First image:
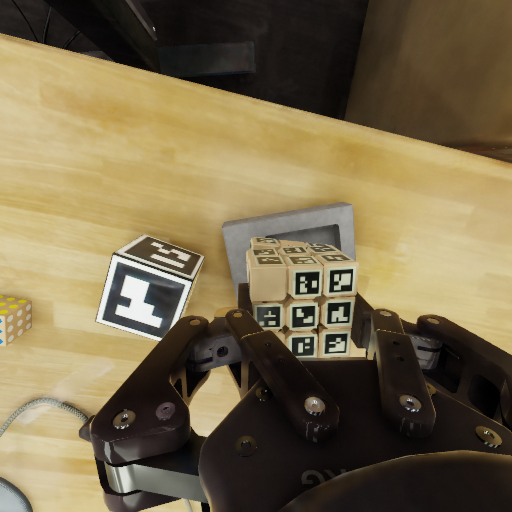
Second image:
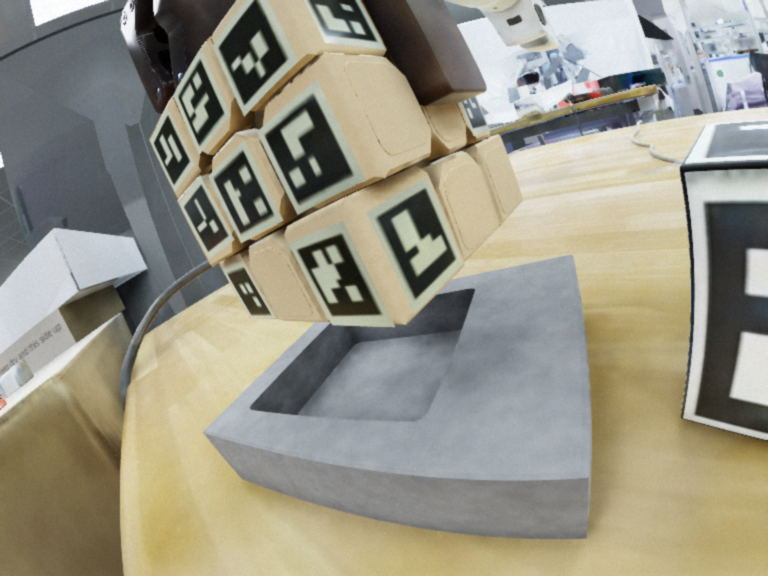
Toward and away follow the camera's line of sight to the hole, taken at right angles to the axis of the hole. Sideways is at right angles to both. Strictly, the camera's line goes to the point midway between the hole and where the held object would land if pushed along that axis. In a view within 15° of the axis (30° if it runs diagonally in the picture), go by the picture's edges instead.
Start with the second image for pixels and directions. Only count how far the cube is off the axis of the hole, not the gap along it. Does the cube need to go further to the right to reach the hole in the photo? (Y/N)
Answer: N

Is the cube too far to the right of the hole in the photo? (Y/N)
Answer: Y

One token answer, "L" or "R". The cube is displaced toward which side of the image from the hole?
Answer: R

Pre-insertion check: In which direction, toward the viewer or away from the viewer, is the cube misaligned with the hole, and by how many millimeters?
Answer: Toward the viewer, 14.3 mm

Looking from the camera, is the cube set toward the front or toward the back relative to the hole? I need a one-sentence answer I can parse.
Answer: It is set toward the front.
